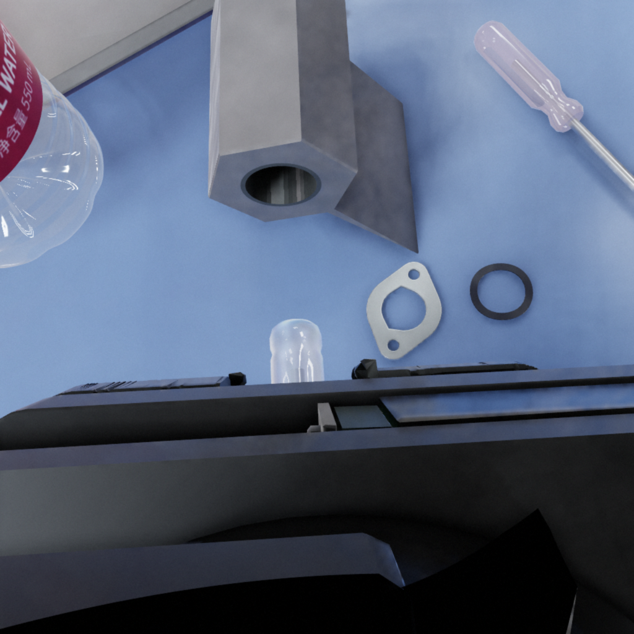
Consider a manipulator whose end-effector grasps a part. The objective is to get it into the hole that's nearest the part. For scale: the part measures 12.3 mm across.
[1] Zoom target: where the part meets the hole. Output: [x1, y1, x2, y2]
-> [170, 100, 500, 430]
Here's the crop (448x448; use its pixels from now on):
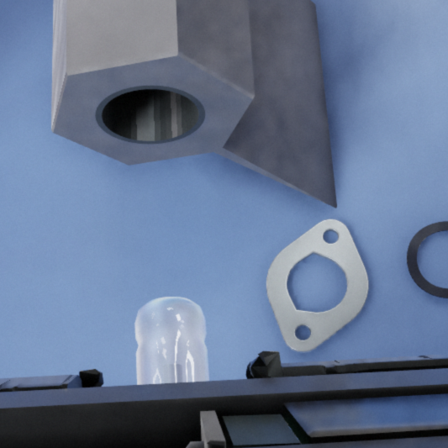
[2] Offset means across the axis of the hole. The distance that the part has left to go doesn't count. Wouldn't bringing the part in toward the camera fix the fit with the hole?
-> Yes
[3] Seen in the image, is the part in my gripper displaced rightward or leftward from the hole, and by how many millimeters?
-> Rightward, 2 mm
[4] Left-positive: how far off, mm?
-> -2 mm
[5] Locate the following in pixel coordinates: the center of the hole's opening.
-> (150, 116)
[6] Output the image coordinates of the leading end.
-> (169, 300)
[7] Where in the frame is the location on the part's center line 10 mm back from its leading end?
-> (172, 355)
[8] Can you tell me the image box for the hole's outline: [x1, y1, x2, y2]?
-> [102, 89, 198, 140]
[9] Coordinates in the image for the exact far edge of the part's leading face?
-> (169, 309)
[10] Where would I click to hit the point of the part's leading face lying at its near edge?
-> (169, 290)
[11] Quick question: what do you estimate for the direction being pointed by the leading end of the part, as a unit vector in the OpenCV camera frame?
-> [-0.06, -0.94, 0.34]
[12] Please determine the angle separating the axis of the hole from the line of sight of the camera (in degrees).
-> 59°
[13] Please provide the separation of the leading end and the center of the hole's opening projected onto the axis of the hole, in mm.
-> 31 mm
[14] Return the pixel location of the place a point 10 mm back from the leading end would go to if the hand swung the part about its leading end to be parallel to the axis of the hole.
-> (171, 355)
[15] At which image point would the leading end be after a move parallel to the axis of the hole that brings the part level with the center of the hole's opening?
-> (164, 147)
